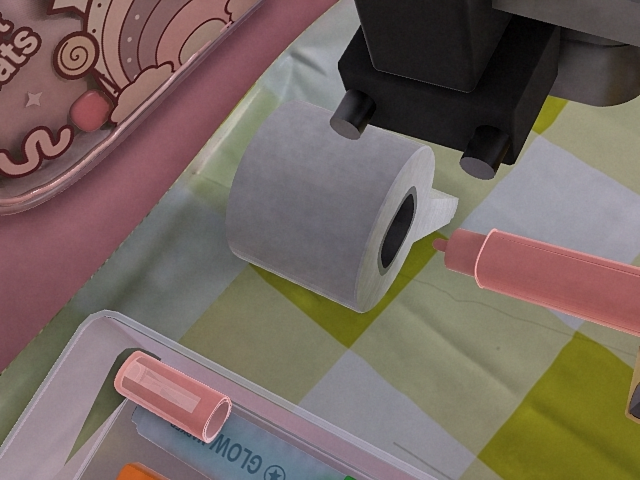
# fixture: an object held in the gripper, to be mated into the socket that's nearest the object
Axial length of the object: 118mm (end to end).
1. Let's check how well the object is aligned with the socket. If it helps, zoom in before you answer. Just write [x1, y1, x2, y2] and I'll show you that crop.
[250, 50, 640, 440]
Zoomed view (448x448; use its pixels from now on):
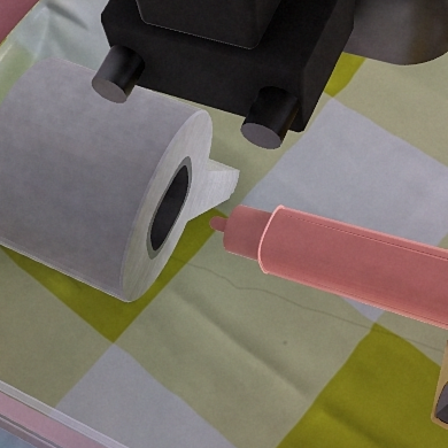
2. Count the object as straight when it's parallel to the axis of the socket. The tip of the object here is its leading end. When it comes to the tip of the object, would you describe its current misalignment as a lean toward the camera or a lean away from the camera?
Away
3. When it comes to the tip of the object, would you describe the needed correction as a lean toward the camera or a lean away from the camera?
Toward
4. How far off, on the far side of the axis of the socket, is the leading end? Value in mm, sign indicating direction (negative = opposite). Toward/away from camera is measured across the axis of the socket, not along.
4.8
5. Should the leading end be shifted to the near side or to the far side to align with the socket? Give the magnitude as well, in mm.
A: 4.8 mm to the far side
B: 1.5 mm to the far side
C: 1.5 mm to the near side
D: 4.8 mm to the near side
D
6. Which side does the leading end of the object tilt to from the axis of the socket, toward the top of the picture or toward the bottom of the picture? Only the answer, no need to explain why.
down
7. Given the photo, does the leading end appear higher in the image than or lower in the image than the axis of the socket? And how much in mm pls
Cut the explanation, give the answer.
higher, 0.8 mm
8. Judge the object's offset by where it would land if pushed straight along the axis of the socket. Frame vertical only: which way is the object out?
Toward the top
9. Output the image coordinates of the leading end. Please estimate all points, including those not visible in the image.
(210, 221)
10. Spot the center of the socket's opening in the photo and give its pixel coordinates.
(170, 208)
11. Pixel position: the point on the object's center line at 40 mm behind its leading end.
(381, 270)
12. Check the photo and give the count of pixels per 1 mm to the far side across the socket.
1.0
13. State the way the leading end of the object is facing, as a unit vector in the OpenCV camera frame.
[-0.80, -0.25, 0.55]
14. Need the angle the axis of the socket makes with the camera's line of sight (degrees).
77 degrees
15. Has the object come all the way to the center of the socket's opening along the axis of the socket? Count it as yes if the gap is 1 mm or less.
no
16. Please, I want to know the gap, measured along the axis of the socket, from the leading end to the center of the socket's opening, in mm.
9.0 mm
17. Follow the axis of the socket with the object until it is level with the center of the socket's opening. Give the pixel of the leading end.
(175, 207)
